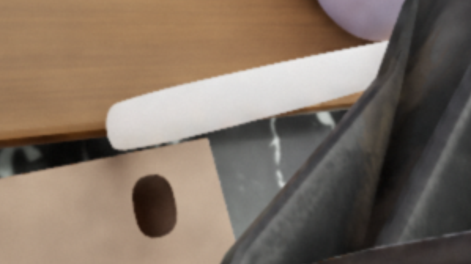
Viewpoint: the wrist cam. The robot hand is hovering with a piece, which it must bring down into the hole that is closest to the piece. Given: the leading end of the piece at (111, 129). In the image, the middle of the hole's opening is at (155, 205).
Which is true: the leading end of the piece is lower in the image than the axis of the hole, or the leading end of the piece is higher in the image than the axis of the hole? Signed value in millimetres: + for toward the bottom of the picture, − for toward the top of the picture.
-16.8
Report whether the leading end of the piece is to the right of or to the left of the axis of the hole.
Left
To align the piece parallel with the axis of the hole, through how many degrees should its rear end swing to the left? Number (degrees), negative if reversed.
14
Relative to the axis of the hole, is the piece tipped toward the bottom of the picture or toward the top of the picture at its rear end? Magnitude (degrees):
4 deg down
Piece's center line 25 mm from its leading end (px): (168, 114)
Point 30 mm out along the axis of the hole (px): (206, 177)
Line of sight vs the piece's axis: 33 deg
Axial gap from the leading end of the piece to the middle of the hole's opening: 1.6 mm
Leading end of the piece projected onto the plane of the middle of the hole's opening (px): (108, 130)
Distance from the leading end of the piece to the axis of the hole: 24.7 mm
